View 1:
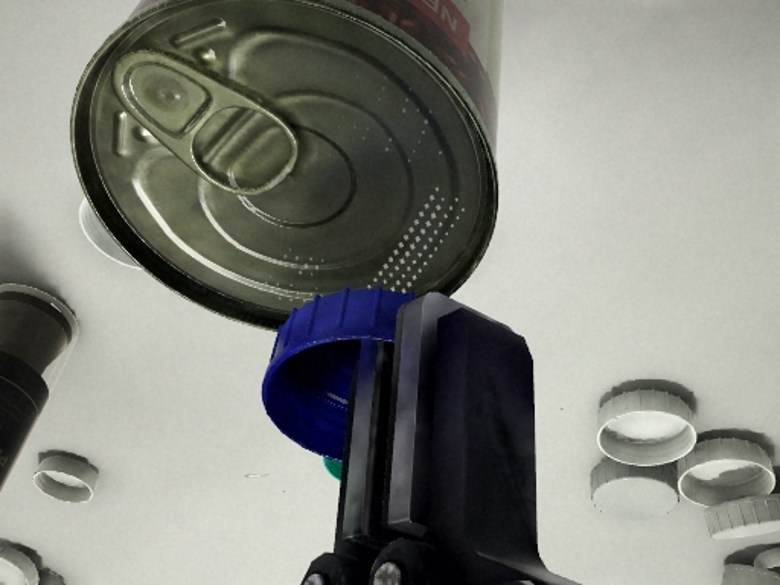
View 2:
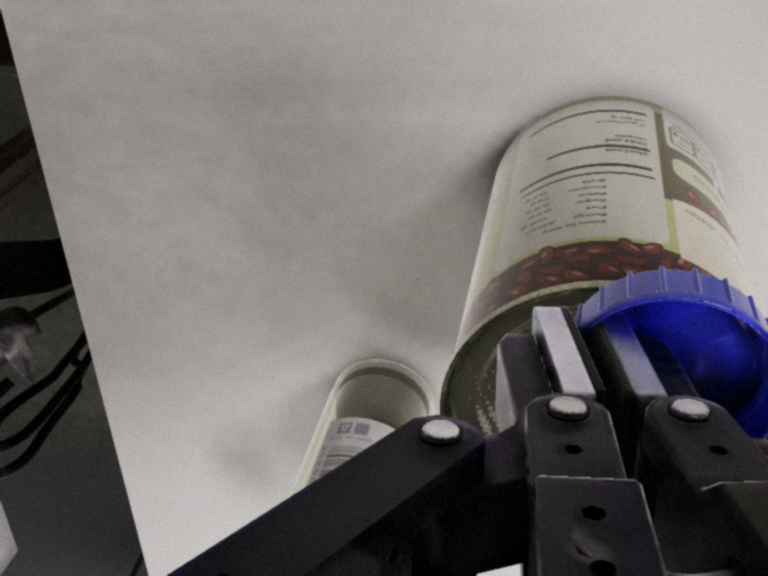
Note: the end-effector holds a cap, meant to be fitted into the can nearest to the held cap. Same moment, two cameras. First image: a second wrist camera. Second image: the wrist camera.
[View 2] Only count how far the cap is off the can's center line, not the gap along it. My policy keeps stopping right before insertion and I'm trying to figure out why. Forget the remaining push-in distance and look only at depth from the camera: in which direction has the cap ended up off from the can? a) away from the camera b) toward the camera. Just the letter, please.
b
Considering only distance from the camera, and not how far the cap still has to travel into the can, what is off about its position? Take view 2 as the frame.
It is too close to the camera
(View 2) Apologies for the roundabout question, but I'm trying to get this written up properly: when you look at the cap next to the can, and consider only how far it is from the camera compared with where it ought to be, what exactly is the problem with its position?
It's too close to the camera
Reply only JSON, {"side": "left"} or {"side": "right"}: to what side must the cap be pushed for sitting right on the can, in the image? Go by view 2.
{"side": "left"}
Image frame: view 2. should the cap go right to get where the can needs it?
no
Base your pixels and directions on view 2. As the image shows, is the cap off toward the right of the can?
Yes
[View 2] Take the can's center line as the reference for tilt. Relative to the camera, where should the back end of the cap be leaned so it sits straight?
Away from the camera
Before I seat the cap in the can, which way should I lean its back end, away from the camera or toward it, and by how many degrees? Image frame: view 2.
Away from the camera, by 2.2 degrees.
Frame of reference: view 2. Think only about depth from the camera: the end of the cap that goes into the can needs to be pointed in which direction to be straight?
Toward the camera
